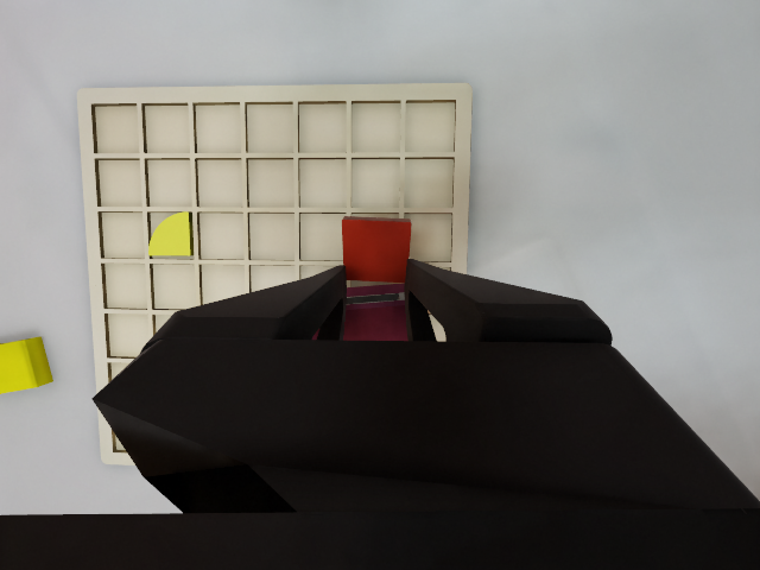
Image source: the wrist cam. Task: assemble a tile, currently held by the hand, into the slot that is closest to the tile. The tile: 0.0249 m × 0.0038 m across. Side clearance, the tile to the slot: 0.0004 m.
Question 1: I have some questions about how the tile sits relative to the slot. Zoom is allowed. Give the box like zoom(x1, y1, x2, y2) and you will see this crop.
zoom(310, 190, 450, 330)
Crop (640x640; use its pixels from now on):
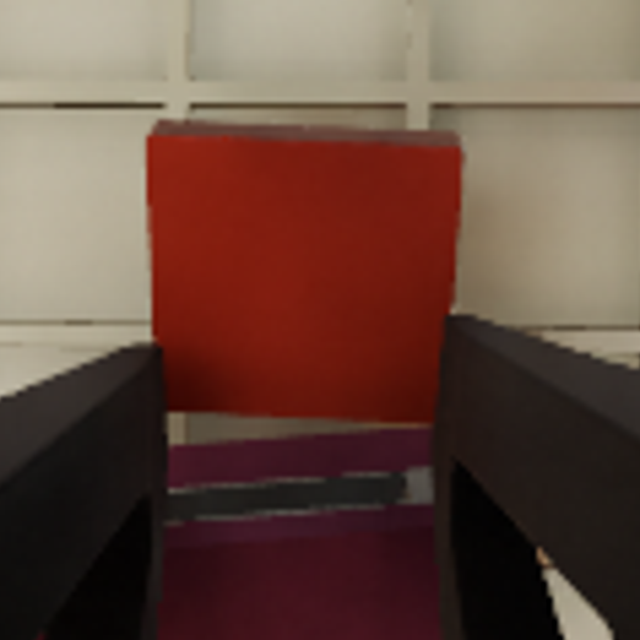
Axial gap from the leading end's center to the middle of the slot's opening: 0.94 cm
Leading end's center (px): (300, 408)
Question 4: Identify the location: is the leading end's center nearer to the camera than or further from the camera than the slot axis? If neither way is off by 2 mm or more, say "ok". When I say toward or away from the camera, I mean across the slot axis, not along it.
ok
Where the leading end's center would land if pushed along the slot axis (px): (304, 498)
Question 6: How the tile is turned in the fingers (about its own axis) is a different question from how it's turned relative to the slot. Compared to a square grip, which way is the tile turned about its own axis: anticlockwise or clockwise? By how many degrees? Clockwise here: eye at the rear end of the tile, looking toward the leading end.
4° clockwise
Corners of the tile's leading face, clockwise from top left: (162, 391), (443, 404), (444, 426), (155, 412)
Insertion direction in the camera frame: [0.03, 0.85, 0.52]
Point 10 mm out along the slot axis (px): (261, 402)
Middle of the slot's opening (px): (267, 498)
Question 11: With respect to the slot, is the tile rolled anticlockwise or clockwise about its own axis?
Clockwise
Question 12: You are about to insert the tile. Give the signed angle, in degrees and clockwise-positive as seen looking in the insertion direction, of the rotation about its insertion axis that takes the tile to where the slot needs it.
-9°
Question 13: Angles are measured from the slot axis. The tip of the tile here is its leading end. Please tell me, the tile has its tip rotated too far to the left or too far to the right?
Too far to the left.
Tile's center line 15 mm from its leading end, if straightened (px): (293, 249)
